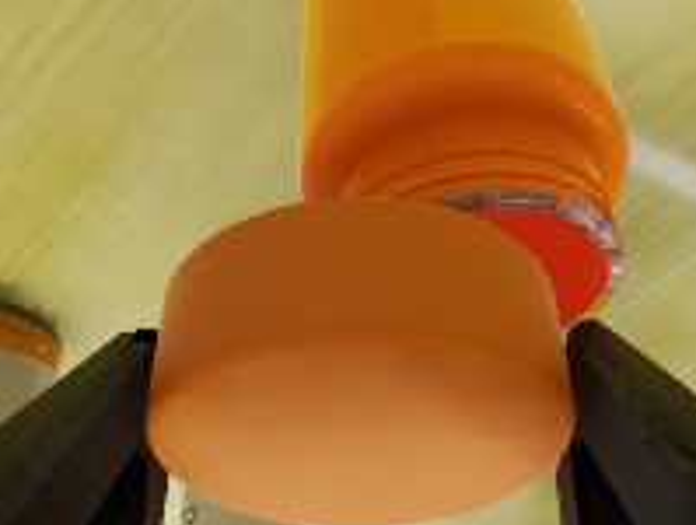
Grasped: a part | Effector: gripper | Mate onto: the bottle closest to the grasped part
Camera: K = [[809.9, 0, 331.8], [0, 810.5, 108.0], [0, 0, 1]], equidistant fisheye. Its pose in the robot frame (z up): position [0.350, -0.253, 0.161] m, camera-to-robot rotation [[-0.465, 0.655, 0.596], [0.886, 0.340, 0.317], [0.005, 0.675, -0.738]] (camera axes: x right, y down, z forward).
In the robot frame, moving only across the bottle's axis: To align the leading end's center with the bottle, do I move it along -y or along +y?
+y
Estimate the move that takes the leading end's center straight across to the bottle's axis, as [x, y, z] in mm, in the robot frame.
[-6.1, 16.6, 0.0]
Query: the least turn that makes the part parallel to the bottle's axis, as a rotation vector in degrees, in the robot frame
[-2, 2, 0]
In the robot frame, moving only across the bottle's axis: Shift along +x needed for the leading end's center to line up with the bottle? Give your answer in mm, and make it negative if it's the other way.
-6.1
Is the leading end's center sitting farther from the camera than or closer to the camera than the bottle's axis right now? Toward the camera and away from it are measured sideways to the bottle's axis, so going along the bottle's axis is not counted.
closer
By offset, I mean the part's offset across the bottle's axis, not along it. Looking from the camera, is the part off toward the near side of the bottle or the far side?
Near side
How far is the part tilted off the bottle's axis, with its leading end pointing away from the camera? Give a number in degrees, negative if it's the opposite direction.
+3
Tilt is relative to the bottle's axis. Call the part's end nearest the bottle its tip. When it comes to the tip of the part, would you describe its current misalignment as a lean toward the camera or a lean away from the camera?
Away
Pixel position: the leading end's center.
[359, 329]
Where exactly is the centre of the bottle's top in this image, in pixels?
[484, 291]
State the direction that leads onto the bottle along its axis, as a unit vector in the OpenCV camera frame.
[-0.01, -0.67, 0.74]
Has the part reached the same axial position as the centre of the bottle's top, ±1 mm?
no
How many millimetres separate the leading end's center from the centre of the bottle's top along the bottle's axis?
7.3 mm
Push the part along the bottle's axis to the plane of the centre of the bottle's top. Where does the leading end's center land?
[357, 283]
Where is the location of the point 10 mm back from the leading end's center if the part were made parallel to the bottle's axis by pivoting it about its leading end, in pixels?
[361, 398]
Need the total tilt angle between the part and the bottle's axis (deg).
3
